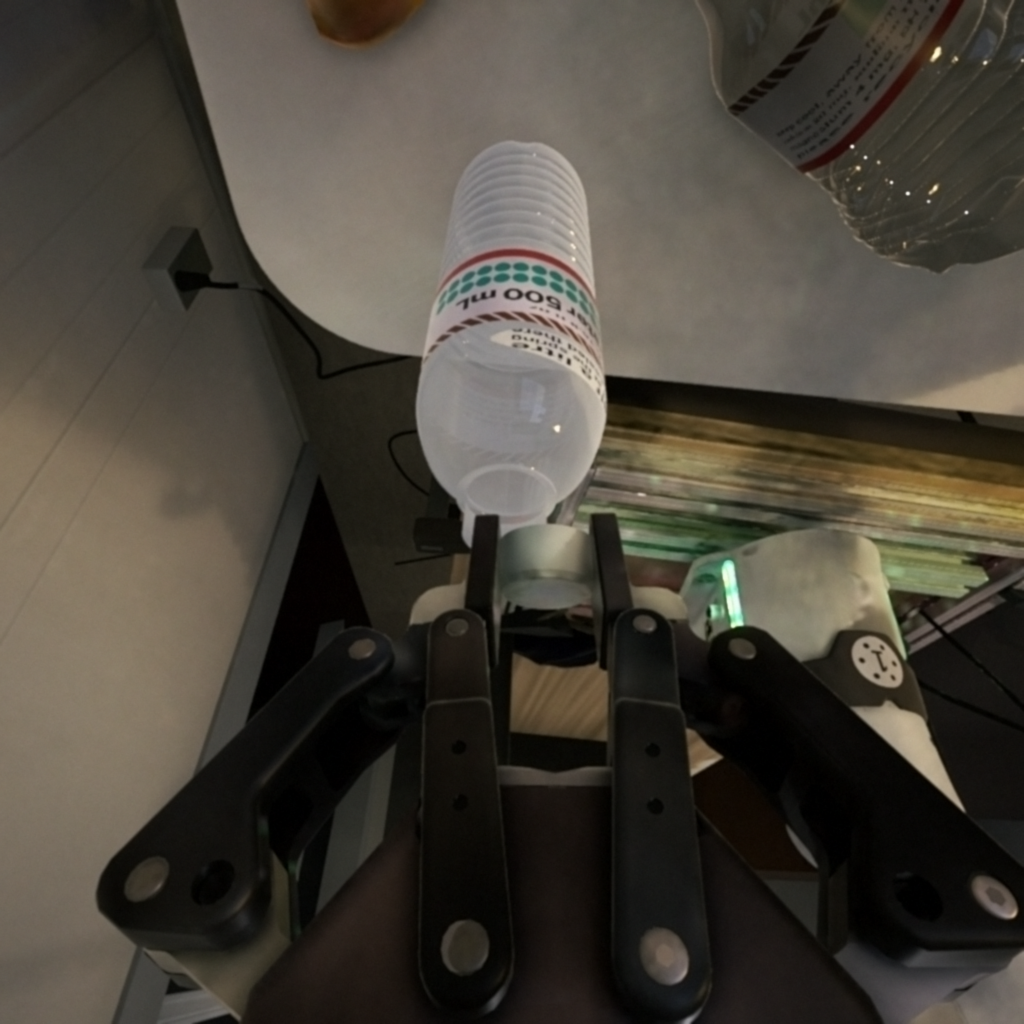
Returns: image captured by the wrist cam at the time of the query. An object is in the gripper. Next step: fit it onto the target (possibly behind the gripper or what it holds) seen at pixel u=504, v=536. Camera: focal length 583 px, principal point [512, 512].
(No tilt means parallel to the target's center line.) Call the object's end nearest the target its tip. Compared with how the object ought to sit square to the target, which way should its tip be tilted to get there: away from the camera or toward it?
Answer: Away from the camera

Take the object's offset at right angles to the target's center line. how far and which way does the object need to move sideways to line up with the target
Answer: 12 mm left

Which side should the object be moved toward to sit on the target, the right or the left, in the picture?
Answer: left
